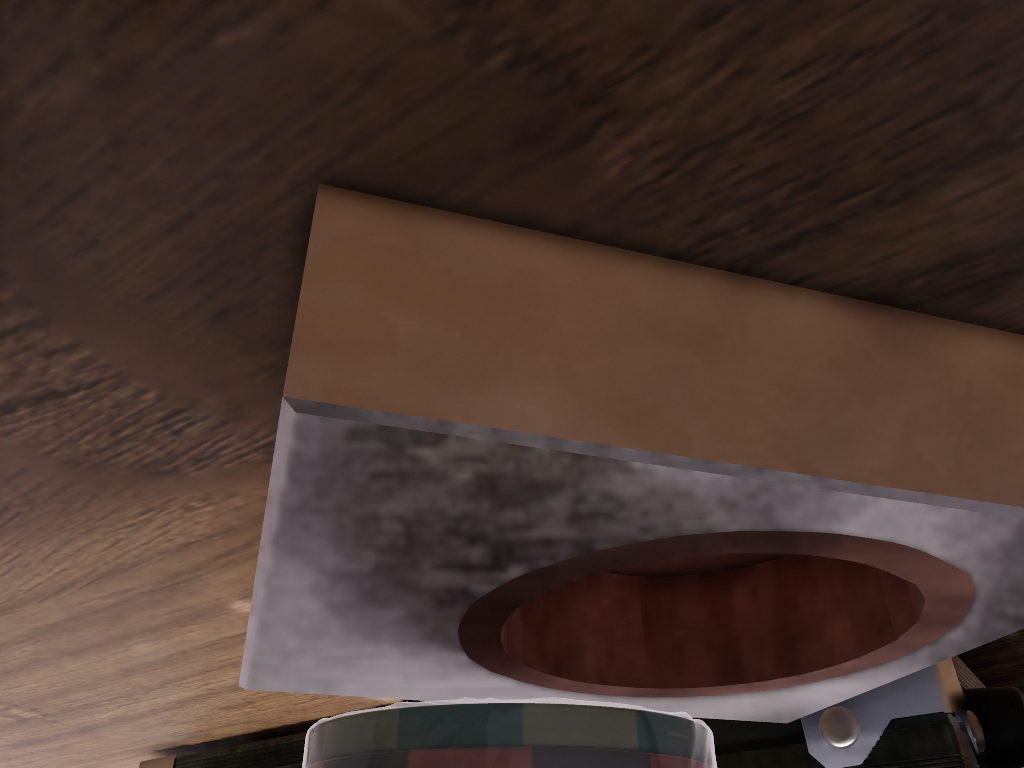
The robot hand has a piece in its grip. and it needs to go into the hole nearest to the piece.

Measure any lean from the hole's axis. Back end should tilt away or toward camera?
toward
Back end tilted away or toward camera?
away
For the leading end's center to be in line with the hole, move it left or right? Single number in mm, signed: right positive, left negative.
+21.2
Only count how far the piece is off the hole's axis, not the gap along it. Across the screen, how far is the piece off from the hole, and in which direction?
21.2 mm to the left
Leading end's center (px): (509, 729)
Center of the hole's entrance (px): (705, 634)
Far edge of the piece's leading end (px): (529, 753)
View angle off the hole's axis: 73°
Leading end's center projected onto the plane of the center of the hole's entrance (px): (508, 644)
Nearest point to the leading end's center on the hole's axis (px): (717, 720)
